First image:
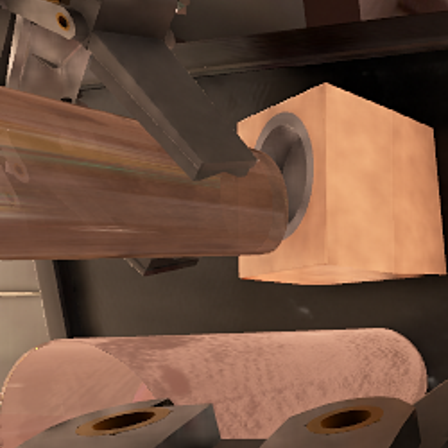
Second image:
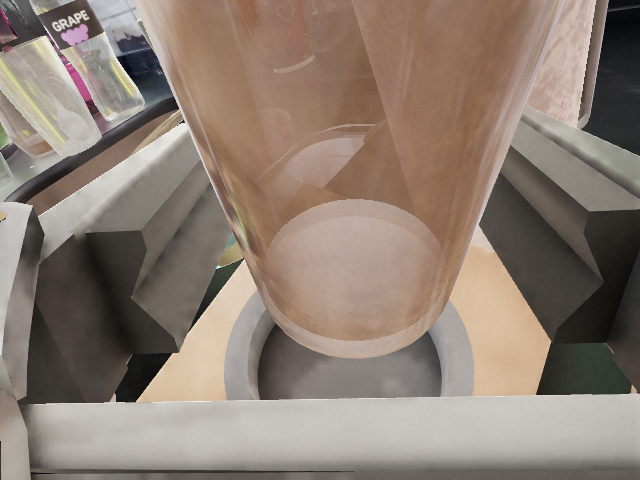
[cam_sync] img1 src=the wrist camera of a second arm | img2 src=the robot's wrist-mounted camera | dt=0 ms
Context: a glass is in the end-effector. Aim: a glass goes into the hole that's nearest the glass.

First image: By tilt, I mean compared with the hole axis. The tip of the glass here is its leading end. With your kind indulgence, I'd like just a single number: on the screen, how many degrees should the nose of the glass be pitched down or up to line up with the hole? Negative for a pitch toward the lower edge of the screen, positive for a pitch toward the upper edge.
-6°
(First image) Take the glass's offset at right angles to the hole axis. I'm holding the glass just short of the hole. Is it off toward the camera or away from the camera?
It's off toward the camera.
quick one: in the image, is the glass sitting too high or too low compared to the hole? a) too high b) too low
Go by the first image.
b
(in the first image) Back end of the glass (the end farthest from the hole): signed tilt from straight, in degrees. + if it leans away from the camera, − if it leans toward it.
-4°
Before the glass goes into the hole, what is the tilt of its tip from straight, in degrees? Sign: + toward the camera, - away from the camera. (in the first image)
-4°
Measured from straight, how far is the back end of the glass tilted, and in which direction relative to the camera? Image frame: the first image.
4°, toward the camera
